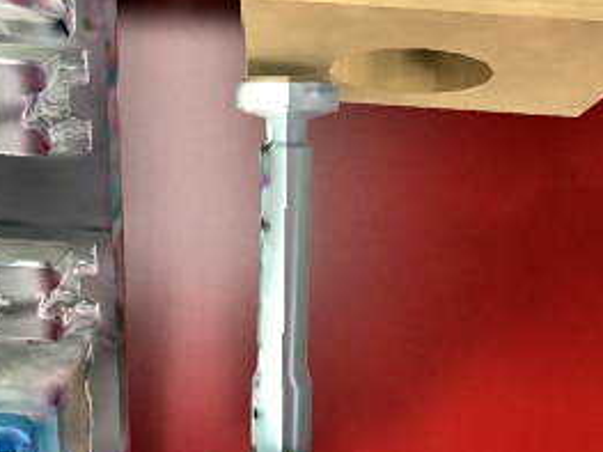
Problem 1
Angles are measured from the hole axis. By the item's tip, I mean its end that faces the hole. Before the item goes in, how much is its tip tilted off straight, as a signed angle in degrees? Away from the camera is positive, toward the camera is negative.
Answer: -12°

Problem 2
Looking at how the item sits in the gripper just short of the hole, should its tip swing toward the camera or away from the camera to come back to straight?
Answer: Its tip should swing 12° away from the camera.

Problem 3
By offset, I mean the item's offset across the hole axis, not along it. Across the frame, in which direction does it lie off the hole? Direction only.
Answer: left
